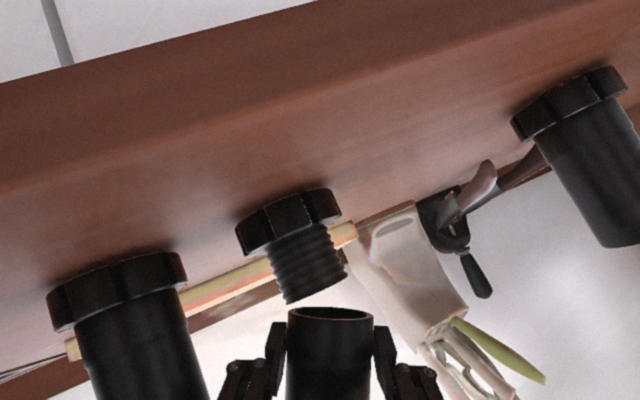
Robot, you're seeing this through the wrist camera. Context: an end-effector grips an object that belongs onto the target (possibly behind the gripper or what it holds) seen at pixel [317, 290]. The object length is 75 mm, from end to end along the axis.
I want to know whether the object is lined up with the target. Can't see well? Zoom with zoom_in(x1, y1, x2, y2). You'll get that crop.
zoom_in(250, 180, 470, 400)
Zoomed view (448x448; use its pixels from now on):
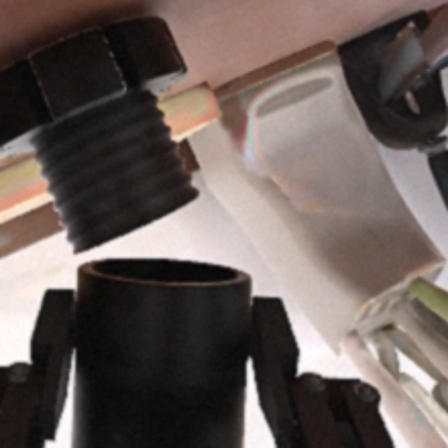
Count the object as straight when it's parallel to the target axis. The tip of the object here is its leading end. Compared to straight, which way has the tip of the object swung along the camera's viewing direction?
Toward the camera
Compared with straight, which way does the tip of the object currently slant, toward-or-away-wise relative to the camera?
Toward the camera
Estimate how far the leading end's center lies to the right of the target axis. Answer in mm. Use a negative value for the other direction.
+1.9
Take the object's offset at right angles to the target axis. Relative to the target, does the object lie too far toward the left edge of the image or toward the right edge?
It lies too far toward the right edge.
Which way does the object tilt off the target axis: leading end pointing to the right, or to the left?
right
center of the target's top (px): (137, 225)
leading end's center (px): (164, 269)
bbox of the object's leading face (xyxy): [77, 257, 252, 285]
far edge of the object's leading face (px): (160, 257)
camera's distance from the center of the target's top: 18.2 cm
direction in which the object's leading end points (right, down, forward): [0.05, -0.98, 0.17]
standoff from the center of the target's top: 12.6 mm
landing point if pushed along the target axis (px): (144, 222)
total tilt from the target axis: 27°
